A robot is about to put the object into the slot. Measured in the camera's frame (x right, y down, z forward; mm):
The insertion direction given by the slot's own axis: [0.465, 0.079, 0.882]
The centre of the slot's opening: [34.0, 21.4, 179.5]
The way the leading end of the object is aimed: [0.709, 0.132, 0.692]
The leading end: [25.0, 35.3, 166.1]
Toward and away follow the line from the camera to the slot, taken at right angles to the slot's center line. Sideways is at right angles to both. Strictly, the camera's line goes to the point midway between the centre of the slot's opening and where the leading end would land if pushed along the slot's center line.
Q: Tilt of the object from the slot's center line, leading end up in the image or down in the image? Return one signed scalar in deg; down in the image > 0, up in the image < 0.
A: 7.9
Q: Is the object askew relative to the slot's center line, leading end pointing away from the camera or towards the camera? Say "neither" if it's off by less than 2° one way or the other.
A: towards
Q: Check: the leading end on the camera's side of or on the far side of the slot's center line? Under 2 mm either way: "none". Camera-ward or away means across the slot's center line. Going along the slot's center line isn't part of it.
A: far side
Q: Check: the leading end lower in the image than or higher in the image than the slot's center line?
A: lower
